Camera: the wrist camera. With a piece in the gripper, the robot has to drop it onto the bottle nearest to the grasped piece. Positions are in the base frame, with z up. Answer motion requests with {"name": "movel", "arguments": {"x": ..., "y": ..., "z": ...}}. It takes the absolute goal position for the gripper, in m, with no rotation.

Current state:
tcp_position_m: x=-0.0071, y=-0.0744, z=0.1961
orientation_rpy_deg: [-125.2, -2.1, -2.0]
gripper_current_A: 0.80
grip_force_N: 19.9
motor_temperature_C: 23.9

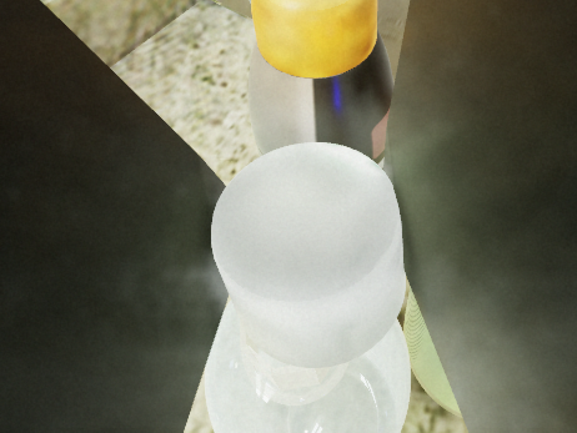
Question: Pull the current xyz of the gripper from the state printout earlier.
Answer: x=-0.0071, y=-0.0744, z=0.1961
